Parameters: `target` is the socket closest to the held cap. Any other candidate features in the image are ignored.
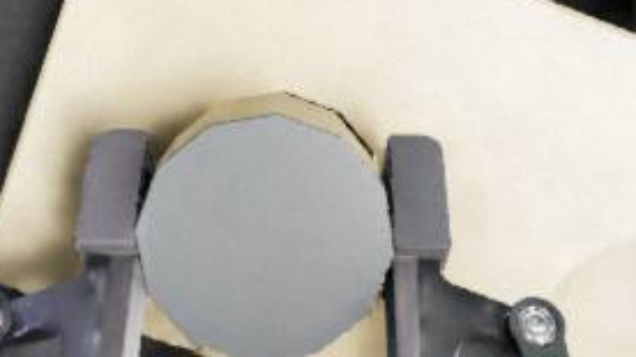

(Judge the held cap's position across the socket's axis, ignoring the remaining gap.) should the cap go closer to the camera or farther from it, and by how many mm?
farther from the camera, 3.0 mm
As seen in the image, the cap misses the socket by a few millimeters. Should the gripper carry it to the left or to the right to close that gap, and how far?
To the right, 0.6 mm
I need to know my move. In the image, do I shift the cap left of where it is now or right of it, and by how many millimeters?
Right of it, 0.6 mm
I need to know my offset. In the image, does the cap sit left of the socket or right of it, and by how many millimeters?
Left of it, 0.6 mm
